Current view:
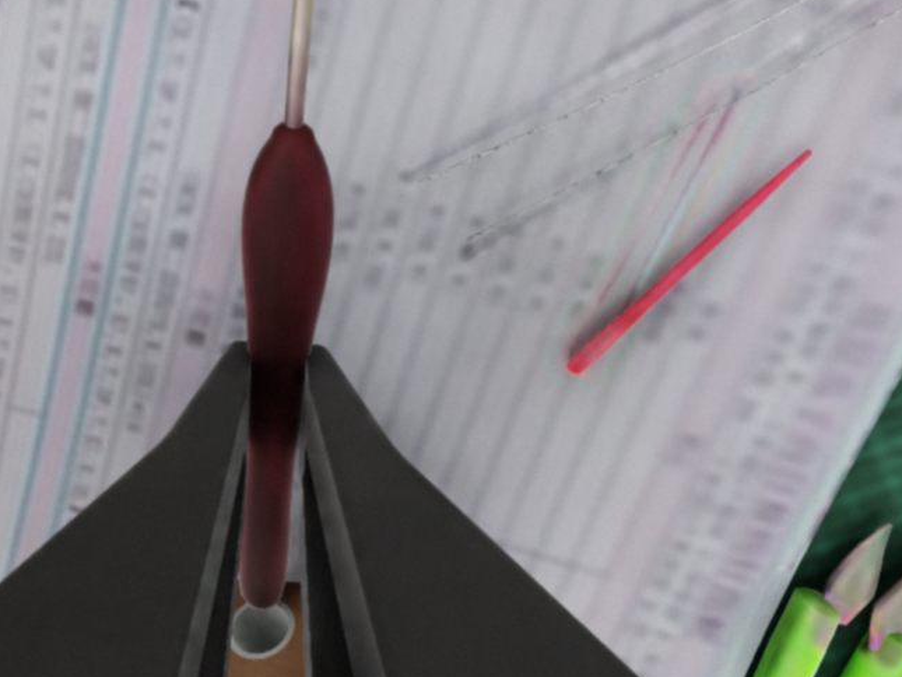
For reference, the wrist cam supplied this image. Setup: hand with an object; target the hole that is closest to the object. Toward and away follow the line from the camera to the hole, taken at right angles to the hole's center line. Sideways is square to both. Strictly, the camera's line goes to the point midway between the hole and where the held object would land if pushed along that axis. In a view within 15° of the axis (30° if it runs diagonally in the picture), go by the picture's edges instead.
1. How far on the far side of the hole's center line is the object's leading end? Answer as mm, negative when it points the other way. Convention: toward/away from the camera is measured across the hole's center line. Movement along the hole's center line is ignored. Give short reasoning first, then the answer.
Leading end at [260, 598], hole at [260, 627]
Gap along the axis ≈ 0.9 mm
Pushed straight in, it lands at [262, 600]
Its miss has a component of 20.6 px away from the camera
Scale that way ≈ 5.12 px/mm
Offset = 20.6 / 5.12 = 4.0 mm
=> 4.0

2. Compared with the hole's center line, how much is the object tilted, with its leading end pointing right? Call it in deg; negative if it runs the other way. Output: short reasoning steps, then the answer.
Leading end at [260, 598]
50 mm back along its center line: [274, 413]
If it were straight, that would be at [166, 416]
The difference has a component of 93.9 px right
At about 6.76 px/mm, that's 93.9 / 6.76 = 13.9 mm
Its tail end leans asin(13.9 / 50) = 16° that way, so its leading end points left
=> -16

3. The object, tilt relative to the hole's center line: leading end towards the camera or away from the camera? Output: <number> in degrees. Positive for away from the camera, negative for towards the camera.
11
